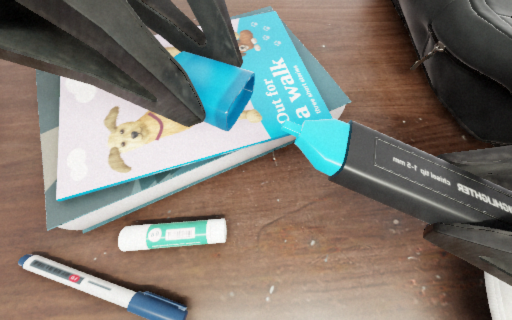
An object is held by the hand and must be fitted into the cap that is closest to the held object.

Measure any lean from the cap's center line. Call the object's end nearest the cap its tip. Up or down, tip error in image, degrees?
Up 2.9°

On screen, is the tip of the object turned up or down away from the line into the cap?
up

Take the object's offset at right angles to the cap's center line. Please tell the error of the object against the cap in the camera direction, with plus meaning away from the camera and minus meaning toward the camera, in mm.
+4 mm

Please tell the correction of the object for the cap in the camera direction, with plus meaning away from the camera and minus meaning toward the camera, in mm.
-4 mm

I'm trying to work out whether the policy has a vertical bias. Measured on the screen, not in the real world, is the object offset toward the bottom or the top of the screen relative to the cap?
Bottom

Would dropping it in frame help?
No

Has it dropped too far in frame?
Yes

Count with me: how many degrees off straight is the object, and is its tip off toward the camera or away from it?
4.9 degrees, toward the camera.

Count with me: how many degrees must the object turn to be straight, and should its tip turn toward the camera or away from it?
4.9 degrees, away from the camera.
